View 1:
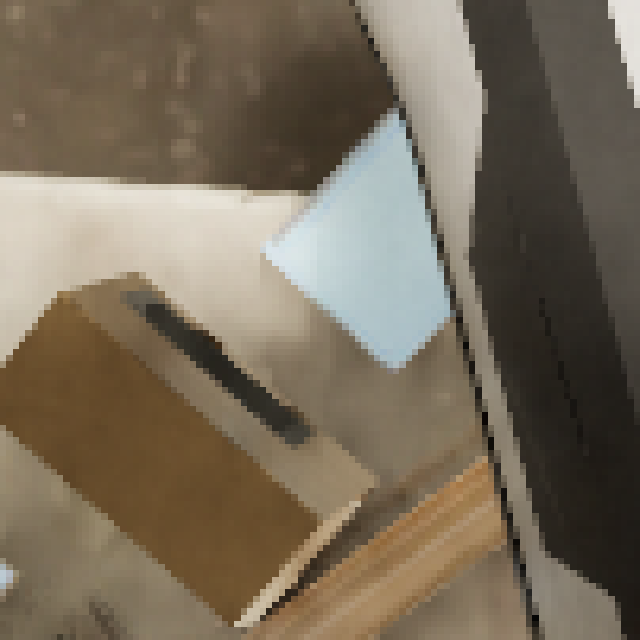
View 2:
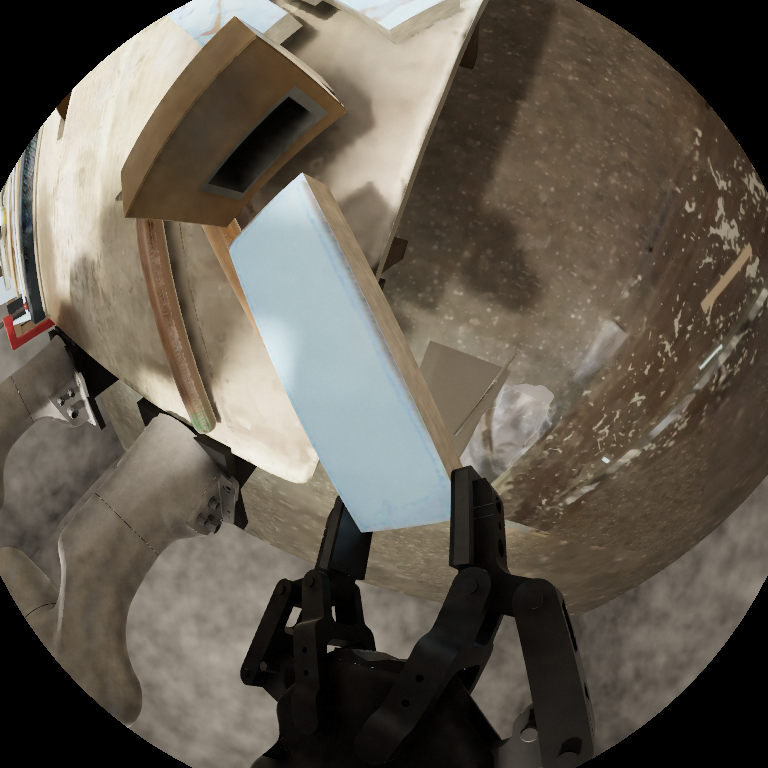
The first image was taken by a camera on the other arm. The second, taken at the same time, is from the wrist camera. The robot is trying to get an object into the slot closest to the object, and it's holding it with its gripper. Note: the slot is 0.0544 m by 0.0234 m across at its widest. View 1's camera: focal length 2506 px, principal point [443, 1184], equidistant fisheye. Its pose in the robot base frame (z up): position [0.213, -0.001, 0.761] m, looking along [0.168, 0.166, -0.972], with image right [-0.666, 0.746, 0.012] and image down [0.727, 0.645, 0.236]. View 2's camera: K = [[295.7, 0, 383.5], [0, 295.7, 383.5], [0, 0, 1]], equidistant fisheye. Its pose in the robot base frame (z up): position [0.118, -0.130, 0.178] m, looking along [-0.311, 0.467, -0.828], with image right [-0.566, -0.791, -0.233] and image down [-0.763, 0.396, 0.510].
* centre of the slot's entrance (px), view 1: [218, 365]
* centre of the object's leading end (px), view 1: [334, 308]
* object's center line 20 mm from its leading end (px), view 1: [382, 257]
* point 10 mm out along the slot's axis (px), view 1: [240, 338]
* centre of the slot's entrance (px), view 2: [261, 148]
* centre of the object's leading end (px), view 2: [275, 215]
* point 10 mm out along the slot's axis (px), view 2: [268, 160]
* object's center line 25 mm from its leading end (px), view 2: [294, 258]
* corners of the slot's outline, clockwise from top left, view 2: [288, 96], [319, 119], [242, 192], [208, 183]
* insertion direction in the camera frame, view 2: [-0.47, -0.88, -0.05]
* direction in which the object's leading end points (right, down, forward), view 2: [-0.43, -0.90, -0.06]
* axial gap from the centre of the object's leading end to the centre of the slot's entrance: 32.4 mm
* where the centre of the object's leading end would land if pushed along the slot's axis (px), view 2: [253, 172]
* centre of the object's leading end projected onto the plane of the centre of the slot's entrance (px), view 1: [261, 393]
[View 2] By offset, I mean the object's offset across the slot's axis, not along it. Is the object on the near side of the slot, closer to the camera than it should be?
No
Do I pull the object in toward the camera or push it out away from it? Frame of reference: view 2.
Pull it in toward the camera, 12.8 mm.
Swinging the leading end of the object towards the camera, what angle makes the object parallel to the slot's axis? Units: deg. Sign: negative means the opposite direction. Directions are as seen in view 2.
-1
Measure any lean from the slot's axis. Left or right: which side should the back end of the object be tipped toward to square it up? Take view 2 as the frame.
Right
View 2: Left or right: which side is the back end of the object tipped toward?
Left
